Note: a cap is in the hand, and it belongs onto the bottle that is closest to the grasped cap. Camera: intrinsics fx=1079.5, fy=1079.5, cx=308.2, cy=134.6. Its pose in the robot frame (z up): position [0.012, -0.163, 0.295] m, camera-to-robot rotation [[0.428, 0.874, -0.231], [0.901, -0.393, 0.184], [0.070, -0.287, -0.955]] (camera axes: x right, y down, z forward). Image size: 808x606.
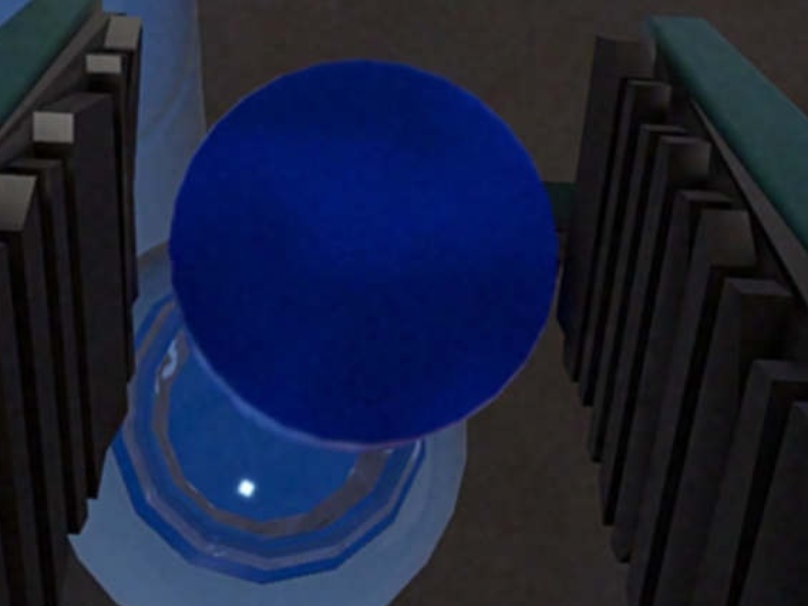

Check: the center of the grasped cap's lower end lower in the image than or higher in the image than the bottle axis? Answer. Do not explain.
higher
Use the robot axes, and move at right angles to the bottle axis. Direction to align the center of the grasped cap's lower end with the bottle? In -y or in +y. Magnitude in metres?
-y, 0.0096 m
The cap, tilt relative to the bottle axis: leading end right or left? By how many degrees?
right, 1.1°
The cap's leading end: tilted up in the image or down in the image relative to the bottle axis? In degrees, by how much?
up, 0.1°
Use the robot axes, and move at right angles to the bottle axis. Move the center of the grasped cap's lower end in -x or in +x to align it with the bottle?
+x
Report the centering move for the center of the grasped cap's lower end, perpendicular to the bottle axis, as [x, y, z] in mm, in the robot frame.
[7.1, -9.6, 0.0]
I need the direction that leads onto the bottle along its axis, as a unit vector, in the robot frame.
[0.00, 0.00, -1.00]
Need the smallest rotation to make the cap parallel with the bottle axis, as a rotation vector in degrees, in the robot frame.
[-1, 0, 0]
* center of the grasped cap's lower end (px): (350, 269)
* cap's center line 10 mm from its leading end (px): (362, 247)
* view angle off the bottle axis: 3.7°
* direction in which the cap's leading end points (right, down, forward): [-0.05, 0.29, 0.96]
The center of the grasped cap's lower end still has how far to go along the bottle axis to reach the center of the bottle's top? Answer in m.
Hard to tell from nearly end-on: probably 0.0030 to 0.0140 m. A look from the side would help.
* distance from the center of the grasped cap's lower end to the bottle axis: 0.0120 m
